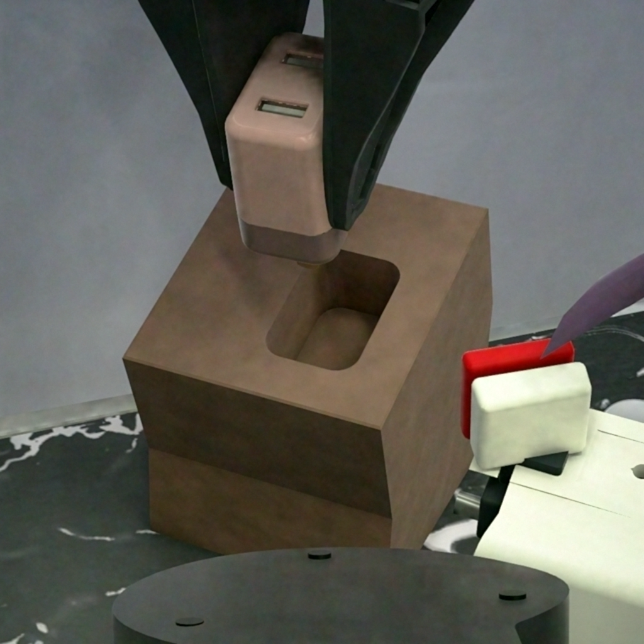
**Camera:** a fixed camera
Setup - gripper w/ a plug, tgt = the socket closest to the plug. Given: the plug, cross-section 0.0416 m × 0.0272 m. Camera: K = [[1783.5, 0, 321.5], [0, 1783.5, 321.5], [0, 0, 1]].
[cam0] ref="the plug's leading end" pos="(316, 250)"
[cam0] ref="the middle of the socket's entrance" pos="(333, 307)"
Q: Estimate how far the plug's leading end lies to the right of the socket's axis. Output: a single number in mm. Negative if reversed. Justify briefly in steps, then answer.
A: Leading end at (316, 250), socket at (333, 307)
Gap along the axis ≈ 22.5 mm
Pushed straight in, it lands at (325, 303)
Its miss has a component of 7.8 px to the left
Scale that way ≈ 3.53 px/mm
Offset = 7.8 / 3.53 = 2.2 mm
So: -2.2

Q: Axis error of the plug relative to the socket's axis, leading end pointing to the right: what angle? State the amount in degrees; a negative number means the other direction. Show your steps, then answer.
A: Leading end at (316, 250)
50 mm back along its center line: (298, 115)
If it were straight, that would be at (296, 117)
The difference has a component of 2.6 px to the right
At about 3.95 px/mm, that's 2.6 / 3.95 = 0.7 mm
Its back end leans asin(0.7 / 50) = 1° that way, so its leading end points to the left
So: -1

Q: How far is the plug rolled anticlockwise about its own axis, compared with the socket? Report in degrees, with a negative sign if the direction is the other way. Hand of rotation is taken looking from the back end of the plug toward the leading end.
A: 4

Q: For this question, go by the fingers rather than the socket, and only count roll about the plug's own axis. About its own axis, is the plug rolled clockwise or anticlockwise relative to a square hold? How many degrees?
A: 9° anticlockwise

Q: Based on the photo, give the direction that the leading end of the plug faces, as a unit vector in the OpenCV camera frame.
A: [0.09, 0.65, 0.75]

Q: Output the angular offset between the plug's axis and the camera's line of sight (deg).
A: 43

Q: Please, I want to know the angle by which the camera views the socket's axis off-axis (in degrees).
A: 41
